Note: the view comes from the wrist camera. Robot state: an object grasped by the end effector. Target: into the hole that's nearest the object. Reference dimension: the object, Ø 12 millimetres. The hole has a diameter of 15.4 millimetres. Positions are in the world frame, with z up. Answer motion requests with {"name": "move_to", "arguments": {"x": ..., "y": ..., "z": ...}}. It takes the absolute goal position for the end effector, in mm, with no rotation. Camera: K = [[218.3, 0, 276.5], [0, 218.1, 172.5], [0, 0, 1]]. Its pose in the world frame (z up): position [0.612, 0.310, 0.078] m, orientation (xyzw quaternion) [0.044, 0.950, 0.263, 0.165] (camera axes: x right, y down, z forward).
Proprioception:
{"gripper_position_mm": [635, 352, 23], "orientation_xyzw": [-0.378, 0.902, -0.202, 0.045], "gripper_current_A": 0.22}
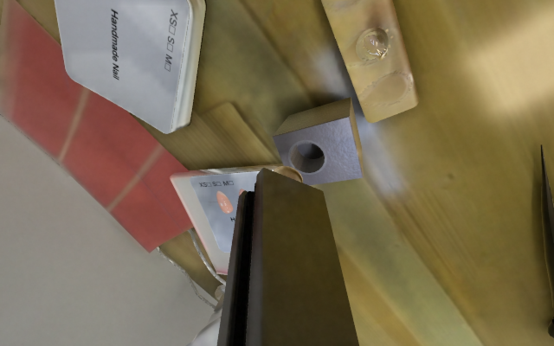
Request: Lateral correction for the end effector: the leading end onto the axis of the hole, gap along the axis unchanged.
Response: {"name": "move_to", "arguments": {"x": 632, "y": 355, "z": 23}}
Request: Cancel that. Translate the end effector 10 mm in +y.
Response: {"name": "move_to", "arguments": {"x": 635, "y": 362, "z": 23}}
